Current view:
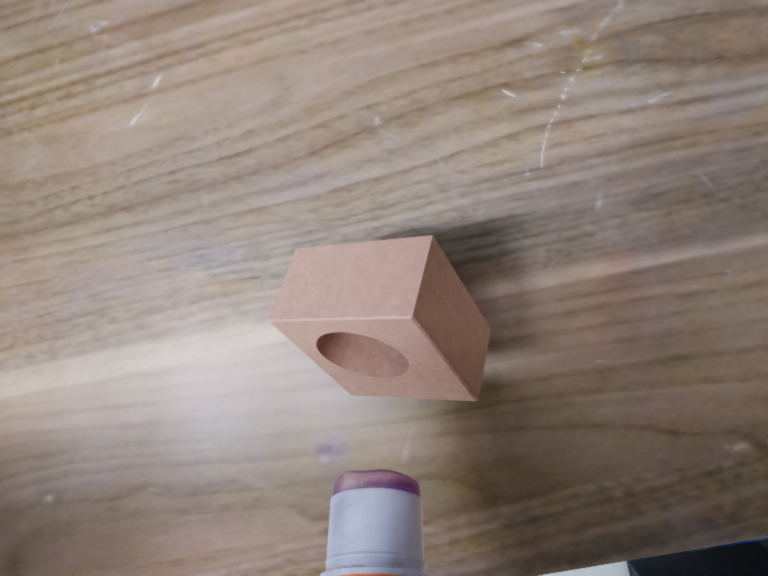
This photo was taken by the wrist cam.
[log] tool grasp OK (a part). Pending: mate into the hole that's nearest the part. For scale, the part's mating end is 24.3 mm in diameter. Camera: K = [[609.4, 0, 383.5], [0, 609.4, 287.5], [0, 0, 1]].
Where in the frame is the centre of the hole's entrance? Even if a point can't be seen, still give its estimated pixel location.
(362,356)
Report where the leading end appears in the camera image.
(376,479)
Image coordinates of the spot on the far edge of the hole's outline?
(359,373)
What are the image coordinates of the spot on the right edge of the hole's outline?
(408,368)
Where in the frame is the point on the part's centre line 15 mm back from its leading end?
(375,538)
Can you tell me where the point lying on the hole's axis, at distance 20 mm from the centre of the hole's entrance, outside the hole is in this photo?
(343,422)
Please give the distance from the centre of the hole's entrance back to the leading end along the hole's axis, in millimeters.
30.6 mm
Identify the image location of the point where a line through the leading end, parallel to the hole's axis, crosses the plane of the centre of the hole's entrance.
(401,376)
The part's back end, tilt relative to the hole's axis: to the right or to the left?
Right
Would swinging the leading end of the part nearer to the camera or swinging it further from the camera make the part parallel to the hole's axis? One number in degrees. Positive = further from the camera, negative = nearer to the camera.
-5
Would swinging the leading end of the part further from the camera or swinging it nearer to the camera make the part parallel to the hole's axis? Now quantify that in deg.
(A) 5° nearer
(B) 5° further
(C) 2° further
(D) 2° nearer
A
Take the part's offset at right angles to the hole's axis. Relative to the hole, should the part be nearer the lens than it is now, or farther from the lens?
Nearer
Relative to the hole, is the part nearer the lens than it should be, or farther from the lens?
Farther
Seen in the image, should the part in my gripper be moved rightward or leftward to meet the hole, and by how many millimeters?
Leftward, 12.6 mm
